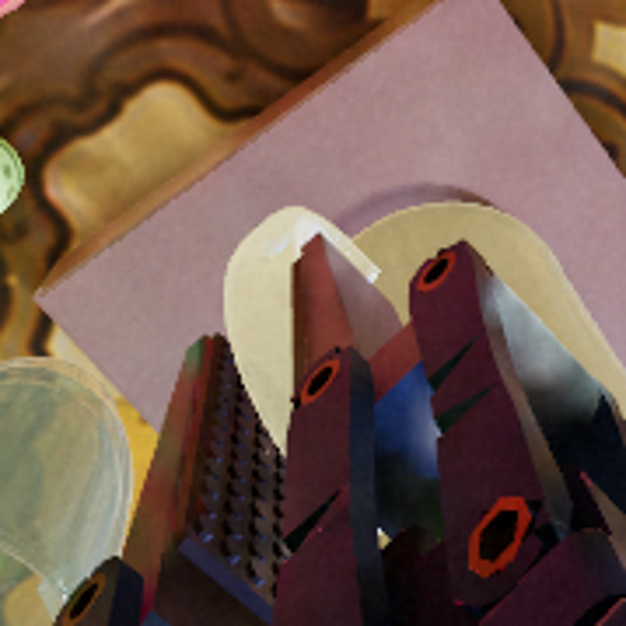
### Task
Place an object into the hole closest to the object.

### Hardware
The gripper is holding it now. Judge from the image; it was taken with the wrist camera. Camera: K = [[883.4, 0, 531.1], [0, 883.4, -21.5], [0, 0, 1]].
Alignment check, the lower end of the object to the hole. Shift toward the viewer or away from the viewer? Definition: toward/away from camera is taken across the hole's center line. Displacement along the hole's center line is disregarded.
away
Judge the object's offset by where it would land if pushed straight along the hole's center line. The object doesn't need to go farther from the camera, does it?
Yes, it does.
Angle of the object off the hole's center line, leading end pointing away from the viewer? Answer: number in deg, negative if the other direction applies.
-2
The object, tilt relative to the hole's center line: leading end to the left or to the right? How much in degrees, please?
0 degrees
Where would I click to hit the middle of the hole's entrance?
(416, 307)
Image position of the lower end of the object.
(438, 335)
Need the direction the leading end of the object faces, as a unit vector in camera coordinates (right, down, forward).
[-0.27, -0.11, 0.96]
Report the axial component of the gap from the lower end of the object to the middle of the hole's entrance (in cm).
3.35 cm
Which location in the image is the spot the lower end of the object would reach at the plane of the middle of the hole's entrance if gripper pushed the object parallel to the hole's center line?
(423, 287)
